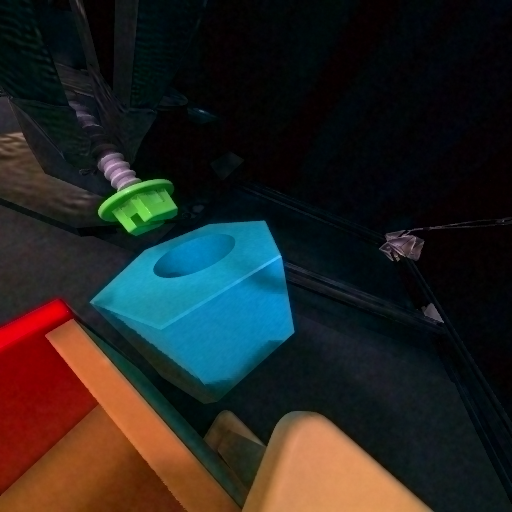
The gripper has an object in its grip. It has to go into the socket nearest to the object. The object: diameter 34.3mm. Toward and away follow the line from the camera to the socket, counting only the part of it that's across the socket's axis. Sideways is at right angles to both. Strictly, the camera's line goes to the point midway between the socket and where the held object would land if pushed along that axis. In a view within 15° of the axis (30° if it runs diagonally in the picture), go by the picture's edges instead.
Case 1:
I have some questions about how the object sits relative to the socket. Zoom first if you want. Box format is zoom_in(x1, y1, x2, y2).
zoom_in(0, 80, 280, 360)
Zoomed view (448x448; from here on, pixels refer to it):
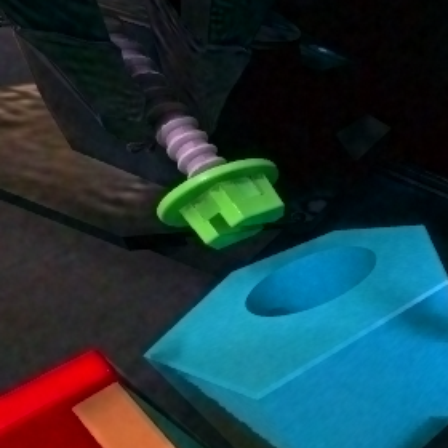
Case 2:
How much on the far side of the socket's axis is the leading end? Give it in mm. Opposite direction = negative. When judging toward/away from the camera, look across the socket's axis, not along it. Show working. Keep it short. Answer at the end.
Leading end at [250, 228], socket at [313, 275]
Gap along the axis ≈ 13.9 mm
Pushed straight in, it lands at [271, 267]
Its miss has a component of 23.2 px away from the camera
Scale that way ≈ 1.08 px/mm
Offset = 23.2 / 1.08 = 21.5 mm
=> 21.5
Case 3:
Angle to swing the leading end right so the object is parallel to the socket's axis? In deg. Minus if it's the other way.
-9
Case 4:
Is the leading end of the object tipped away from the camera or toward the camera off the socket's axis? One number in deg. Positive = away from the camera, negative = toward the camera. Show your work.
If it were straight, the object would be seen about 80° from end-on
It's seen about 101° from end-on
Its rear end leans 101 - 80 = 21° away from the camera, so its leading end points toward the camera
=> -21
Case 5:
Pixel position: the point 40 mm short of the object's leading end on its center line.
[155, 101]
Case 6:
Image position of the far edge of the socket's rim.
[301, 257]
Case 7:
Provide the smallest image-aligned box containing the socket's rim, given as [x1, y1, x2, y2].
[245, 246, 376, 316]
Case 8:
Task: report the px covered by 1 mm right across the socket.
3.7
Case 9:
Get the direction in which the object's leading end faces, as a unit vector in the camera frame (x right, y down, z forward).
[0.51, 0.83, 0.24]
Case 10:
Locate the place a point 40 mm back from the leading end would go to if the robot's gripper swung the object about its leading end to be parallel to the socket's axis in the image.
[164, 70]
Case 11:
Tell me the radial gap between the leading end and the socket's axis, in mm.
23.6 mm
